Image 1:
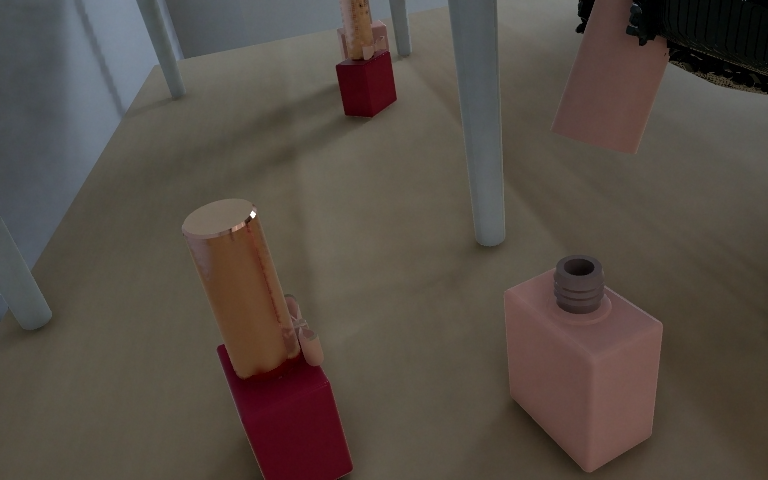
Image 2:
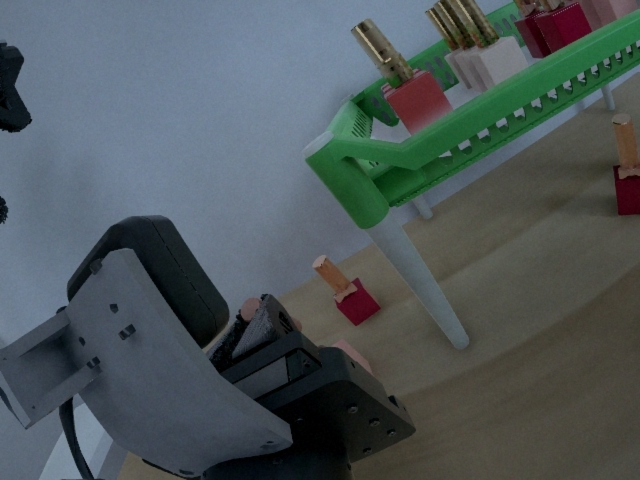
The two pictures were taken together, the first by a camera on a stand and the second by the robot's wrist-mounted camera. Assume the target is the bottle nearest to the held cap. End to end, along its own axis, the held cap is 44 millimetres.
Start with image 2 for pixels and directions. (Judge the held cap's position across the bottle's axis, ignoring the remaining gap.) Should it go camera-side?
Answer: No.

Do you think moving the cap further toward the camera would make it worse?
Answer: Yes

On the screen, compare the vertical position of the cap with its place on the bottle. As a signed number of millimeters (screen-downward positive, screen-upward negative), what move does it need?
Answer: -2 mm

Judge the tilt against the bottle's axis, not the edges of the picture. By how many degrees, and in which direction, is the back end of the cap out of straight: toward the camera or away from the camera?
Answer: 25°, toward the camera

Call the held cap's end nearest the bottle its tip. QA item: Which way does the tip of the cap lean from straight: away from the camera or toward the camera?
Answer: The tip leans 25° away from the camera.

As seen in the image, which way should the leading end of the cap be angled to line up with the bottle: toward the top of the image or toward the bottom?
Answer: bottom

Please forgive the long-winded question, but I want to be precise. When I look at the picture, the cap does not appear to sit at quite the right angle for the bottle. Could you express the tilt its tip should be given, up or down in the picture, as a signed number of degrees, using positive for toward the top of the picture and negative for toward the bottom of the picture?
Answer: -9°

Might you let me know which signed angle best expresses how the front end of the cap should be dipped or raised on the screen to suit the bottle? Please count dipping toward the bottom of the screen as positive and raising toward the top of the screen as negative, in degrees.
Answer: +9°
